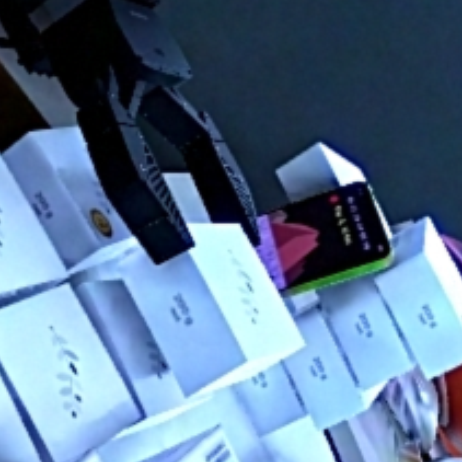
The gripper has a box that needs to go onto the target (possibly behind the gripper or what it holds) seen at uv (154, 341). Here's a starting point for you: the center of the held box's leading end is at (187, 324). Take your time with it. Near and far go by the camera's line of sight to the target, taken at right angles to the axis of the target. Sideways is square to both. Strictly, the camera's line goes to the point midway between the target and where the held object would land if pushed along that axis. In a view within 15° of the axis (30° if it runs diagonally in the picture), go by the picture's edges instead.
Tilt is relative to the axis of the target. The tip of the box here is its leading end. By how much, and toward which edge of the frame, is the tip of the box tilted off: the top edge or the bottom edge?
3° toward the bottom edge
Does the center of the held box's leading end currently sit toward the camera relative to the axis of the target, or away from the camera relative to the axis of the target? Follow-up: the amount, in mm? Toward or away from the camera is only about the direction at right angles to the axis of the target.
Can't tell exactly from this view: somewhere between 5.0 mm away and 19.0 mm away. A closer look or another angle would help.
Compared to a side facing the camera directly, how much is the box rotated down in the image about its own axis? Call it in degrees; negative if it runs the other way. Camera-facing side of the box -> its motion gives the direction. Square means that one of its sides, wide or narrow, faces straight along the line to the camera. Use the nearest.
-9
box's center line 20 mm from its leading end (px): (211, 308)
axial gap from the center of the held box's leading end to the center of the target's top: 22.7 mm
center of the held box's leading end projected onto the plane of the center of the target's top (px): (159, 339)
